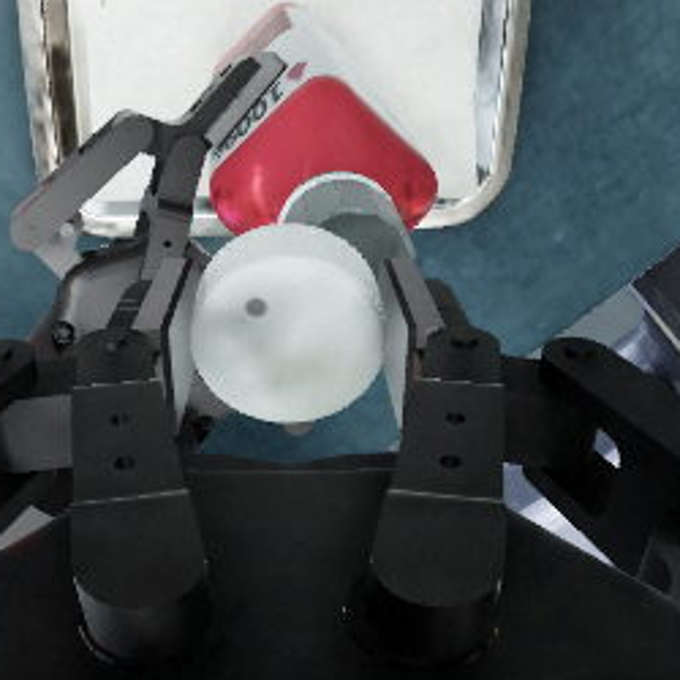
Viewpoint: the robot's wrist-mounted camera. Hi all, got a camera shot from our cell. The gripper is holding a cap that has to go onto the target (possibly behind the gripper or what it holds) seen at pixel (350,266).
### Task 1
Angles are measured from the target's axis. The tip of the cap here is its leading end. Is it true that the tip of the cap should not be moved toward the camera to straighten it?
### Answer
No
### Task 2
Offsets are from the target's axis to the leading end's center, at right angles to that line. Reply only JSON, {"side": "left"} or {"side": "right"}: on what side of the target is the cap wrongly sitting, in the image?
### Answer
{"side": "left"}
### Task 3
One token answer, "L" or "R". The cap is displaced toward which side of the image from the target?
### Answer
L
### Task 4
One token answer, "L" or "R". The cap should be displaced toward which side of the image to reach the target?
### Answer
R
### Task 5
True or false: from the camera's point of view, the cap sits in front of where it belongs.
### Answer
True
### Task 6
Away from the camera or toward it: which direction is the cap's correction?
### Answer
Away from the camera.
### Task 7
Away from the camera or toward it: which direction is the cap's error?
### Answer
Toward the camera.
